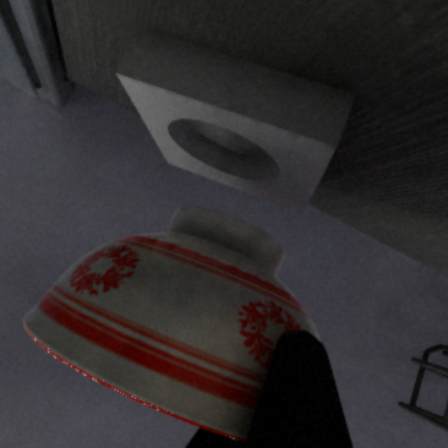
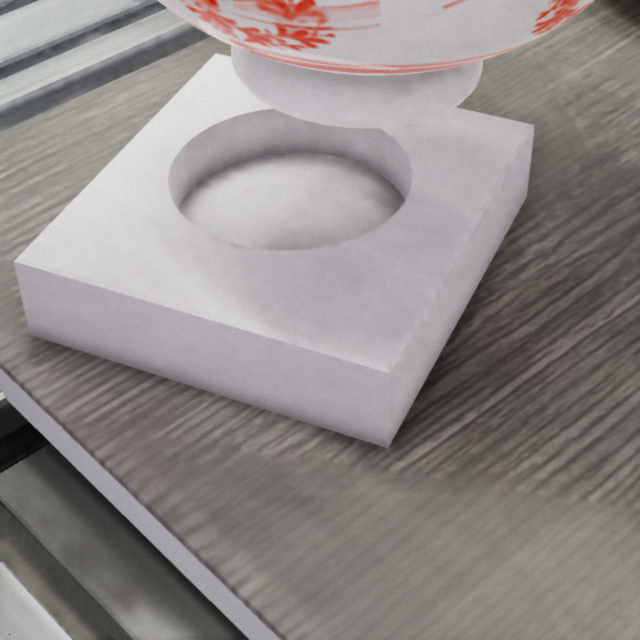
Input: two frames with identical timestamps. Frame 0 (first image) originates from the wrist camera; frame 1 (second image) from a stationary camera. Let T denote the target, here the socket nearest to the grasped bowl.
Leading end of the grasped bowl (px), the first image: (230, 230)
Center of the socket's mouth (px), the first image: (222, 152)
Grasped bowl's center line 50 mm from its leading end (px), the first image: (183, 348)
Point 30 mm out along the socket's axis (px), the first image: (195, 214)
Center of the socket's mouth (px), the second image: (290, 173)
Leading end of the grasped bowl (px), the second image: (355, 68)
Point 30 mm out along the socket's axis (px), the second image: (285, 52)
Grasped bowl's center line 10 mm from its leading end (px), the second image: (358, 22)
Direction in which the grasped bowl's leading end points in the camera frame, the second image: [-0.04, 0.78, 0.63]
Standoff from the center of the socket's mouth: 3.1 cm
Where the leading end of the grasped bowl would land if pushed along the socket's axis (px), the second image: (355, 194)
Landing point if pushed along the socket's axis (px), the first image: (257, 166)
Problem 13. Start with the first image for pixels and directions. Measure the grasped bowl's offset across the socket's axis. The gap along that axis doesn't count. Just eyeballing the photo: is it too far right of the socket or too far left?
It's too far right.
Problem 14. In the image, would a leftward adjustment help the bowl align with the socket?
Yes
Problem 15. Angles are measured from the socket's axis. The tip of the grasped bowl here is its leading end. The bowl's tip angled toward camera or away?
away
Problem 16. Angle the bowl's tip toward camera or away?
toward
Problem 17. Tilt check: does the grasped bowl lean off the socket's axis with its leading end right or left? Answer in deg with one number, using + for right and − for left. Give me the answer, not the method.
-1
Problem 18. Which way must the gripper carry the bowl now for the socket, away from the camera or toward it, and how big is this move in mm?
Away from the camera, 1 mm.
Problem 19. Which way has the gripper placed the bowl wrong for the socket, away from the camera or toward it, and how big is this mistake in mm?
Toward the camera, 1 mm.
